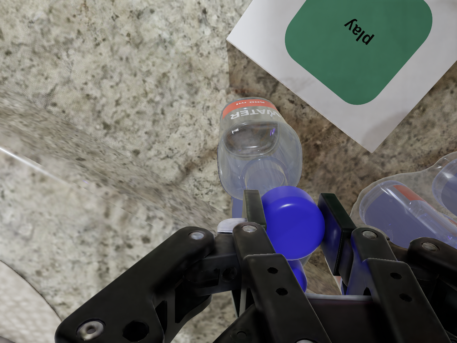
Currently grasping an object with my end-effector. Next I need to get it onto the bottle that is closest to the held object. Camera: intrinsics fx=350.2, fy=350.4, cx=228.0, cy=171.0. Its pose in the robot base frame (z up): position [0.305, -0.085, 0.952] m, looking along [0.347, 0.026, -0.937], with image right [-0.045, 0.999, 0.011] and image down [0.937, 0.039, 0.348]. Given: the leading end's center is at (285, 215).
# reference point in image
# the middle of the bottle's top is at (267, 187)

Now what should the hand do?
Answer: Swing the object's back end 6 deg away from the viewer, pivoting on its leading end. Shift the object 4.8 mm to the left and 1.3 mm away from the viewer. Then guide it straight on.
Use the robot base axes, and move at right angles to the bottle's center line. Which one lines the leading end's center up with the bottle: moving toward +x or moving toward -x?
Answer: +x
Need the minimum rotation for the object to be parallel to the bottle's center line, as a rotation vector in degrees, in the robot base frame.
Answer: [-1, 6, 0]
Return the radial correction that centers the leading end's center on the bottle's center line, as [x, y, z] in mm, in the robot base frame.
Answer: [2.9, -4.0, 0.0]
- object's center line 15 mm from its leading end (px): (290, 227)
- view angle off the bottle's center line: 24 deg
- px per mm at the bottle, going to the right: 1.7
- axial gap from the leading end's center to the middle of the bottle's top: 41.6 mm
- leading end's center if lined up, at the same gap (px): (276, 220)
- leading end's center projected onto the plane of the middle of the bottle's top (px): (274, 183)
